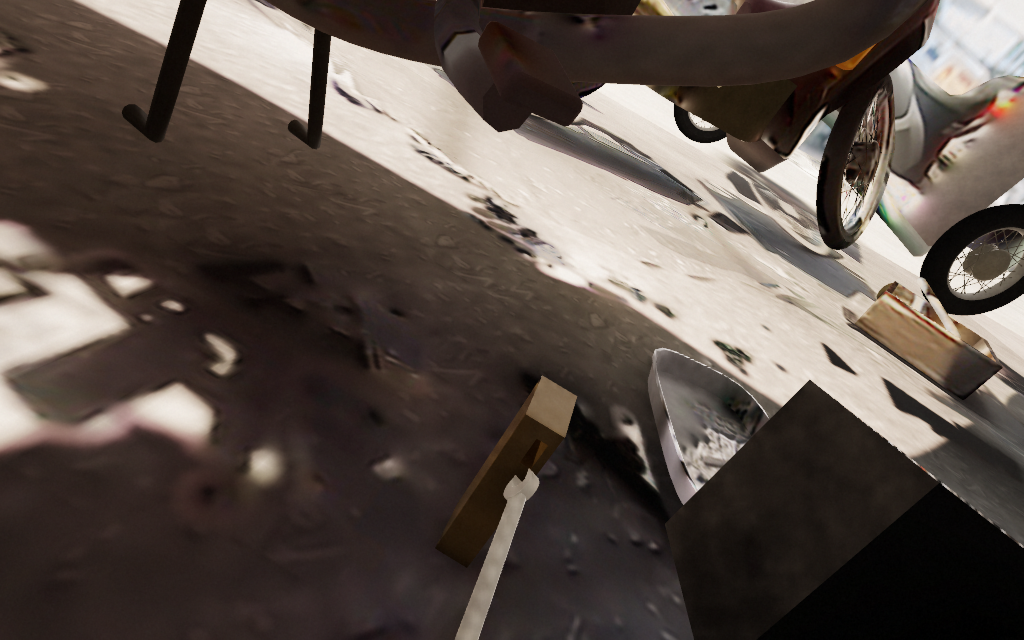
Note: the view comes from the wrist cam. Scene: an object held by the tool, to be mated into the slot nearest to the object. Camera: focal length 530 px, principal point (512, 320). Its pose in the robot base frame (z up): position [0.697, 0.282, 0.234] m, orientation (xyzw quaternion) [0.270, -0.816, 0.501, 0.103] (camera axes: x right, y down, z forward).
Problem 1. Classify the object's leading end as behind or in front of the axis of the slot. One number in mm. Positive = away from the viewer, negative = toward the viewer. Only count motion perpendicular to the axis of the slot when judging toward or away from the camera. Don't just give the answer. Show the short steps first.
Leading end at (525, 475), slot at (533, 454)
Gap along the axis ≈ 7.2 mm
Pushed straight in, it lands at (529, 464)
Its miss has a component of 11.3 px away from the viewer
Scale that way ≈ 1.8 px/mm
Offset = 11.3 / 1.8 = 6.3 mm
Answer: 6.3
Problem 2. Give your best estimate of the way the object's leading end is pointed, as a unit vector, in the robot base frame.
[0.09, -1.00, -0.01]
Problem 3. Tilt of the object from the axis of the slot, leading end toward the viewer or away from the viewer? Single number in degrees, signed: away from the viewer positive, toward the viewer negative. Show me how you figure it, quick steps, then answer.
If it were straight, the object would be seen about 42° from end-on
It's seen about 42° from end-on
Its tail end leans 42 - 42 = 0°
Answer: 0
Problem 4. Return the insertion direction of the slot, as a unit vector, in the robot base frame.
[0.09, -1.00, 0.00]
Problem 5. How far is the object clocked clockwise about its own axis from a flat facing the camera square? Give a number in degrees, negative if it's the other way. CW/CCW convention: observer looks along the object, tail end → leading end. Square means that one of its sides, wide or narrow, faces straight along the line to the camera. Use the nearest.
35
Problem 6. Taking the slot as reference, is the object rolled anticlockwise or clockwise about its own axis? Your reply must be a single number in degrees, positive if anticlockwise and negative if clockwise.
-23
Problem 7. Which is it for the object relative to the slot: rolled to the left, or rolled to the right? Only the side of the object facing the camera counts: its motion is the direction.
Right
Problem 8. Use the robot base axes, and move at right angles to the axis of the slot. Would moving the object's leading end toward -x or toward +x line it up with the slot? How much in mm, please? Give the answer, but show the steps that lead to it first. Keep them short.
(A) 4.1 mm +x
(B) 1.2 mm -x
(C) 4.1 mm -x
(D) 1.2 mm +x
Move to the right ≈ 0.1 mm, along [-0.97, -0.09, 0.21]
Move away from the viewer ≈ -6.3 mm, along [-0.21, -0.02, -0.98]
x: 0.1 × -0.97 + -6.3 × -0.21 = 1.2 mm
Answer: D
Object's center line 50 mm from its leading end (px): (491, 571)
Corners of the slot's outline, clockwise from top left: (536, 438), (548, 445), (530, 469), (519, 462)
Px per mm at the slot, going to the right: 2.3
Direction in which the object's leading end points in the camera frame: [0.26, -0.39, 0.88]
